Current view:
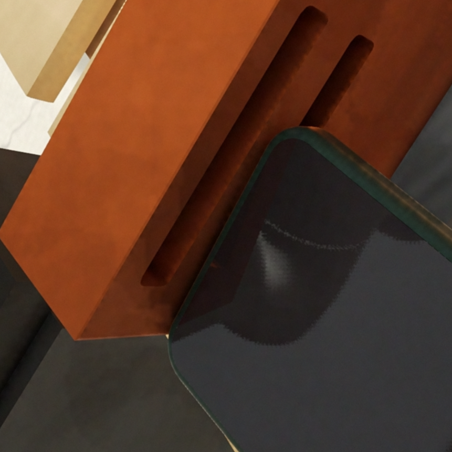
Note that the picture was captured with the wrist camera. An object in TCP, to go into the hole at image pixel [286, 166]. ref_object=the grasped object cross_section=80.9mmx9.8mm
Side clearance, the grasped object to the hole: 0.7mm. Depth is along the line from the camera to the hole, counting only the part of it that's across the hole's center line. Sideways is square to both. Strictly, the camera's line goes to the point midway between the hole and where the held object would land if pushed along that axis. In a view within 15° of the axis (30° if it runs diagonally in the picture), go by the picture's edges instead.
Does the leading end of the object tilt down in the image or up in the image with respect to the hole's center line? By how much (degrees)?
Up, 1 degree
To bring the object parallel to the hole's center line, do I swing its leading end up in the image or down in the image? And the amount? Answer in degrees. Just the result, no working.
Down, 1 degree
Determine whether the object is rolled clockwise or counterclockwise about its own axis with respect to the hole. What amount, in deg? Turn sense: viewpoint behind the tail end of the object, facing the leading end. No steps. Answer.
Counterclockwise, 9 degrees
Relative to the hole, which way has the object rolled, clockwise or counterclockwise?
Counterclockwise
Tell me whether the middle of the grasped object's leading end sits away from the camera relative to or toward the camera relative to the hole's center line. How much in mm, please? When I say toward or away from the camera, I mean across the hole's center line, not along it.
Toward, 2.3 mm
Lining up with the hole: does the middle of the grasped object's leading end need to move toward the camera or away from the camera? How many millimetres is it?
Away, 2.3 mm
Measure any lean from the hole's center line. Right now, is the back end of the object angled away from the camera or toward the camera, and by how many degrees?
Away from the camera, 3 degrees
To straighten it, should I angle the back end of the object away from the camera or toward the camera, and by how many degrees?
Toward the camera, 3 degrees
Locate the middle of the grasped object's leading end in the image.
(226, 236)
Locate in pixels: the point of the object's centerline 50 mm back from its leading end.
(359, 370)
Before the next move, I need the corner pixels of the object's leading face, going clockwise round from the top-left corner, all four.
(273, 127), (295, 128), (185, 329), (162, 336)
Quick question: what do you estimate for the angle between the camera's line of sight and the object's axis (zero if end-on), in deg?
62 degrees
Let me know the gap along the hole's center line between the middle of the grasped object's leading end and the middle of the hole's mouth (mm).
1.8 mm
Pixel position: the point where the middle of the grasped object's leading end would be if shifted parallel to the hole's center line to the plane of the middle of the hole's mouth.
(222, 232)
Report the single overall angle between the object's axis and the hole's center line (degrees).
3 degrees
